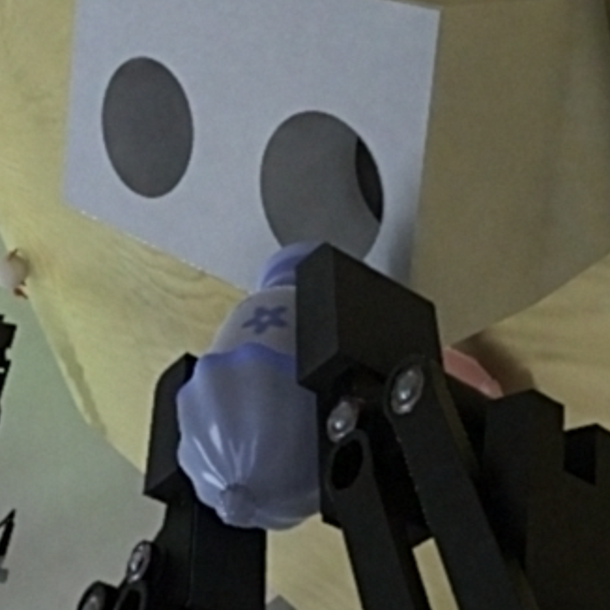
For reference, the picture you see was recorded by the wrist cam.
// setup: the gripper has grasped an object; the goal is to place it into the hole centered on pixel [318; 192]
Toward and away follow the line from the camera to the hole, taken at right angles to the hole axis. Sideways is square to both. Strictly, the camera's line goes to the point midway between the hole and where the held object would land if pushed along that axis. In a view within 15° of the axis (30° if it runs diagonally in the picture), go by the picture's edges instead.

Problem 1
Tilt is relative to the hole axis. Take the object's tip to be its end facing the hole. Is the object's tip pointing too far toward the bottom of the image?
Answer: No

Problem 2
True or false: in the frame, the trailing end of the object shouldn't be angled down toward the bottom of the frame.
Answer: True

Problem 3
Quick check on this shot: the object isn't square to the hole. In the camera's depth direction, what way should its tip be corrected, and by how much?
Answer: Toward the camera, 17.1°

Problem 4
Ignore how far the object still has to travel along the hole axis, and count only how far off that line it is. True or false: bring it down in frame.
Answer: False

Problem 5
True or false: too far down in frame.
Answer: True

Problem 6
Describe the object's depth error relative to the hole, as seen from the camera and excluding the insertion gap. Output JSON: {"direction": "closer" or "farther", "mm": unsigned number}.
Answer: {"direction": "closer", "mm": 5.8}

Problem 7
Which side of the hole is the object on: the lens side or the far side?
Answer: the lens side
